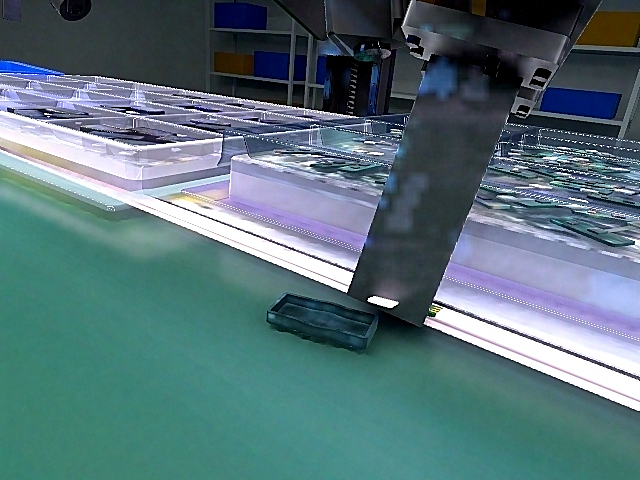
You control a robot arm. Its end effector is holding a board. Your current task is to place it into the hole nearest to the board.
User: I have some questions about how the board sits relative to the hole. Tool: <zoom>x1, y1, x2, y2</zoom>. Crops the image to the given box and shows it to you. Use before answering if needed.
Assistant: <zoom>170, 100, 530, 460</zoom>
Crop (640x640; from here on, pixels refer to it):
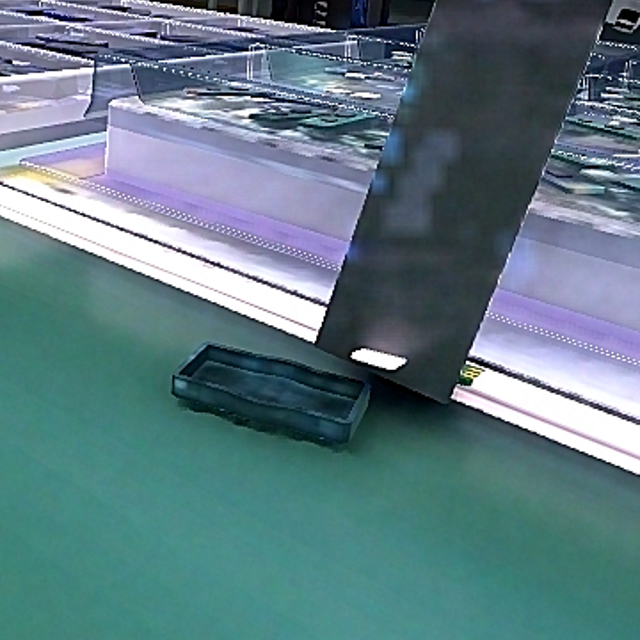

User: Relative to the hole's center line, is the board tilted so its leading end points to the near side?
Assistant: Yes

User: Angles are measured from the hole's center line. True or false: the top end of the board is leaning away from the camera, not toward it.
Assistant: True

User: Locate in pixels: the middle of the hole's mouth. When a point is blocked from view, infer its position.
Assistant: (272, 379)

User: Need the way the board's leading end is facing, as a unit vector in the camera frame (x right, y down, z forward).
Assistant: [-0.17, 0.98, 0.14]

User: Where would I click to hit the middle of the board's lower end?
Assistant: (402, 359)

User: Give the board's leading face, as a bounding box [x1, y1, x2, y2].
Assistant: [321, 335, 485, 387]

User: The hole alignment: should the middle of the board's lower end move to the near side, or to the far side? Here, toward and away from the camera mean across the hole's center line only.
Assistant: Near side

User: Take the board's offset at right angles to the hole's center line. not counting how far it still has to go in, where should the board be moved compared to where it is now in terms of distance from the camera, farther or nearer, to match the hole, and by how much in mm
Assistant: nearer, 11.0 mm

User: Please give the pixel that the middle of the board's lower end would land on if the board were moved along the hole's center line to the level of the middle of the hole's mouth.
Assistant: (401, 369)

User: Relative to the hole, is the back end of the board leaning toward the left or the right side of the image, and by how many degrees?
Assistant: Toward the right side, 3 degrees

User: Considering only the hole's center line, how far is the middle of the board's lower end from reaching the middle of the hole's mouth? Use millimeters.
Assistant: 2.0 mm

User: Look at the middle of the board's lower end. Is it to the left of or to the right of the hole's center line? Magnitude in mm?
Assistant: Right, 22.9 mm

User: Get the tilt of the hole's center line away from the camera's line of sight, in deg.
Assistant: 60°
